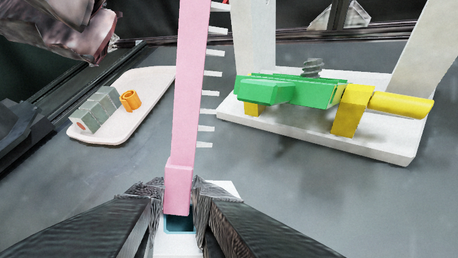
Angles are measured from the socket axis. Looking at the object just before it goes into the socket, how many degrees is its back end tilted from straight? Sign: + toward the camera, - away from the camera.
-5.4°

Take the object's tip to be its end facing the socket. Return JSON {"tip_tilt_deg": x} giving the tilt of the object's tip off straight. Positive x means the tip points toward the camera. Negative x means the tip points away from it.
{"tip_tilt_deg": 5.4}

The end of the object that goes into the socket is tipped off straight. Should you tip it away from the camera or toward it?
away

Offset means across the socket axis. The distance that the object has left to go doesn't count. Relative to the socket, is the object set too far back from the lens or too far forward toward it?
Too far back from the lens, 3.1 mm.

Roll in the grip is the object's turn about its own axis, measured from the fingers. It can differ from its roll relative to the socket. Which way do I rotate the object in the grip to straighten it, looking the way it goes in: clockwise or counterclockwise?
counterclockwise

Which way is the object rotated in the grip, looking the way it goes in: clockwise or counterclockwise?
clockwise

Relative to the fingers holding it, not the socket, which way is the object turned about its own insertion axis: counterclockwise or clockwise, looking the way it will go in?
Clockwise

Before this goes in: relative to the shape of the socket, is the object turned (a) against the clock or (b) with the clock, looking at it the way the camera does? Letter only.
b

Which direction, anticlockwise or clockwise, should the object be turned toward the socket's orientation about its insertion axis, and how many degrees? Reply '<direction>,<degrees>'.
anticlockwise,9.0

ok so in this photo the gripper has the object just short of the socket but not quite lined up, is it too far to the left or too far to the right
too far to the left
